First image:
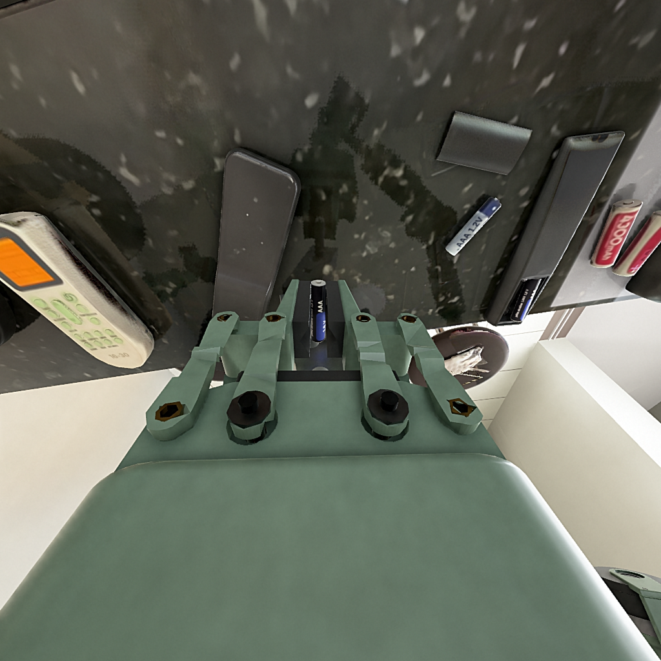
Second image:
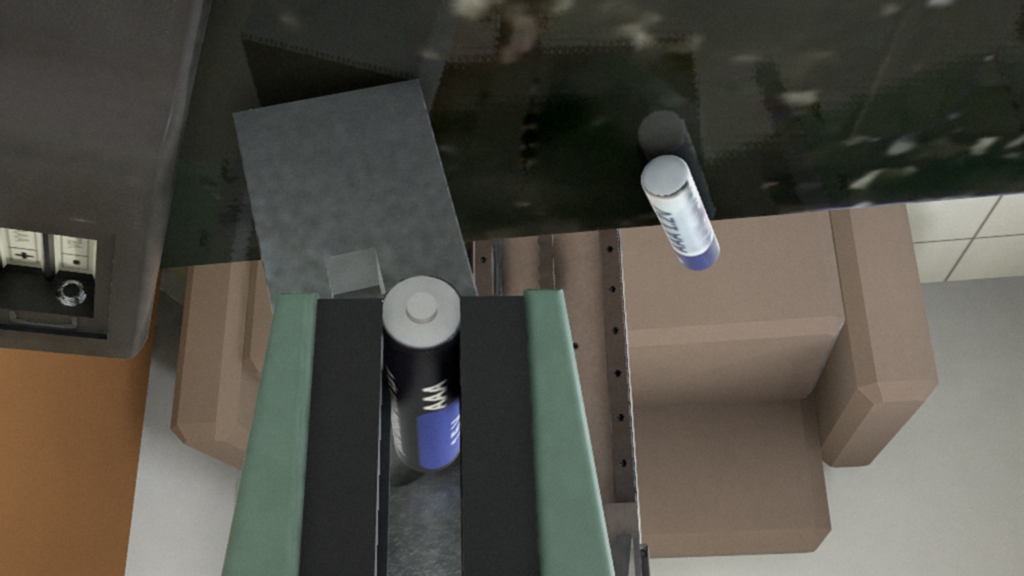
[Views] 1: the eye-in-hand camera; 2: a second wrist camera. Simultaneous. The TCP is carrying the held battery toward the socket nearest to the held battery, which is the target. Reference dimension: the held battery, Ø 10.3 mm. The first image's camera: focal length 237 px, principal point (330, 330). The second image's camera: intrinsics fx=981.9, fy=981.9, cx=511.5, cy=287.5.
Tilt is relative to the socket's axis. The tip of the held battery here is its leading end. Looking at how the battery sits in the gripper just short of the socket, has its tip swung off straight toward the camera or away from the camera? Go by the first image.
Its tip has swung 8° toward the camera.
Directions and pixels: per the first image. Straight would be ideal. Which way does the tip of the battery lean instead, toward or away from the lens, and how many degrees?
Toward the lens, 8°
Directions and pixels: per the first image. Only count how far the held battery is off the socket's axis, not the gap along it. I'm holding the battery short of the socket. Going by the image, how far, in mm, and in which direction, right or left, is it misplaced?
5.3 mm, right
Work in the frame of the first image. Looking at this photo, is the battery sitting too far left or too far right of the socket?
It's sitting too far right.
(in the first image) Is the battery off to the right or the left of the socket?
It's off to the right.
